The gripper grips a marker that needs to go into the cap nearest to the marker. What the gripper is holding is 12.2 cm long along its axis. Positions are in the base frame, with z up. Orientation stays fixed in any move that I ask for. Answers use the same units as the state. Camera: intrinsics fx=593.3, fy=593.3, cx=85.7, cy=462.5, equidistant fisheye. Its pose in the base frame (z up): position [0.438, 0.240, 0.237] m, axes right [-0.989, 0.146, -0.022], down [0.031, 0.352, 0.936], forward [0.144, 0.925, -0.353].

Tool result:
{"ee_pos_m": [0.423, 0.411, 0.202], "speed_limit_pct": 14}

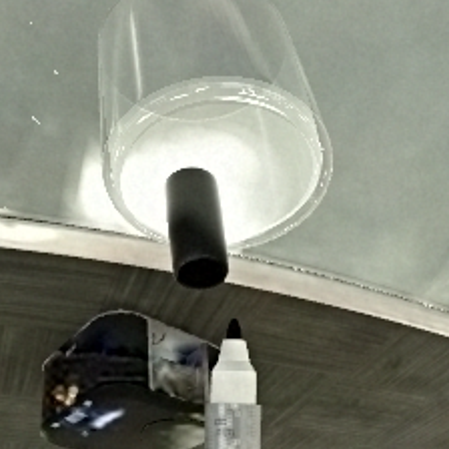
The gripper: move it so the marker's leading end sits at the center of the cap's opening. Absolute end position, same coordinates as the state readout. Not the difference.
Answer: [0.431, 0.408, 0.188]
